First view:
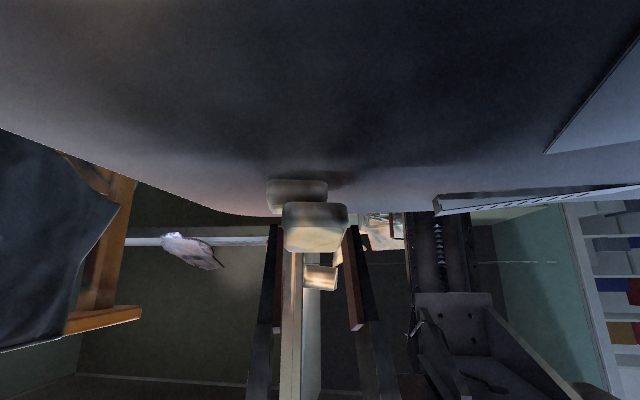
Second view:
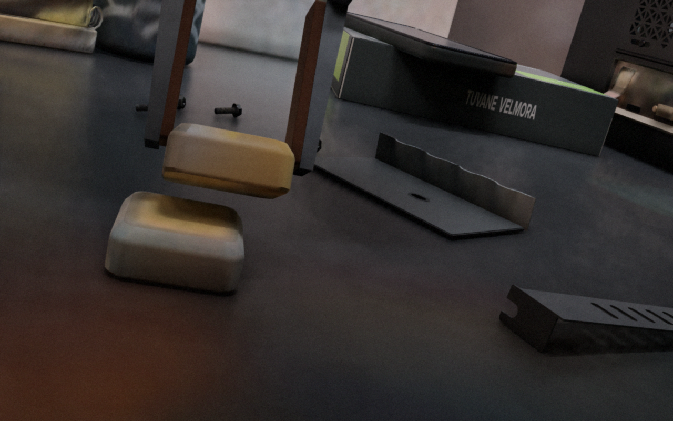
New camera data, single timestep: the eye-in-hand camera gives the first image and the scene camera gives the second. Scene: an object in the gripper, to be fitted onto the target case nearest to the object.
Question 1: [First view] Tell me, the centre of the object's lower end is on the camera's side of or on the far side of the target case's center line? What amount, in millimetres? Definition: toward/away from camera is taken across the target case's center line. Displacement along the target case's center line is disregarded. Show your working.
The first view: leading end at (313, 219), target case at (296, 210)
The second view: leading end at (222, 186), target case at (183, 214)
Let g be the gap along the axis, d the offset away from the first view's camera, and s the offset to the right in the first view
s ≈ 9.7 mm
In the first view it looks 4.8 mm out along the axis: 0.98 g + 0.21 d - 0.01 s = 4.8
In the second view it looks 9.5 mm out along the axis: 0.94 g - 0.33 d + 0.03 s = 9.5
Solving: g = 6.8 mm, d = -8.5 mm
=> Camera's side, 8.5 mm
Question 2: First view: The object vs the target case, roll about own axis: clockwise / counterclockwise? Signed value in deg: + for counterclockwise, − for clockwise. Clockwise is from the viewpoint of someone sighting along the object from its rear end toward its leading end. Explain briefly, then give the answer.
Across its leading end, its midline runs from (282, 218) to (343, 219)
Matched to the target case, that would run from (282, 218) to (342, 219)
So it's rolled about 1° counterclockwise
=> 1
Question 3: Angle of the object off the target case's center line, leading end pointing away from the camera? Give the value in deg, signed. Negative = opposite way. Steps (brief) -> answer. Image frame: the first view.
If it were straight, the object would be seen about 80° from end-on
It's seen about 58° from end-on
Its rear end leans 80 - 58 = 22° towards the camera, so its leading end points away from the camera
=> 22
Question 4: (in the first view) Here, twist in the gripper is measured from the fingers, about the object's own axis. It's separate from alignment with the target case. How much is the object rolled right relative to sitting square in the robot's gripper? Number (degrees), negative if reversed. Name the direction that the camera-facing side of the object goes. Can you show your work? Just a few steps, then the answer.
Across its leading end, its midline runs from (282, 218) to (343, 219)
Square in the fingers, that would run from (282, 218) to (342, 219)
So it's rolled about 0°
=> 0
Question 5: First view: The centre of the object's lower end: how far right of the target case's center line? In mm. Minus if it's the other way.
9.7
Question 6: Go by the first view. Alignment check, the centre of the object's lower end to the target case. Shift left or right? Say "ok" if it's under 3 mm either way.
Left
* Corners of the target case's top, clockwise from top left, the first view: (269, 203), (325, 204), (317, 215), (271, 214)
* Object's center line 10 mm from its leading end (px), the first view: (313, 235)
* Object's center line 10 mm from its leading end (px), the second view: (228, 150)
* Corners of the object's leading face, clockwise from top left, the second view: (162, 169), (292, 192), (272, 200), (160, 180)
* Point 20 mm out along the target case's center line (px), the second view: (197, 141)
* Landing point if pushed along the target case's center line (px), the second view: (218, 209)
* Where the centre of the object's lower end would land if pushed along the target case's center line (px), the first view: (313, 207)
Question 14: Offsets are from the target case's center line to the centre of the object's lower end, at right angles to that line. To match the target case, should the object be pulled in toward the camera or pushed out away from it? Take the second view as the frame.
Pulled in
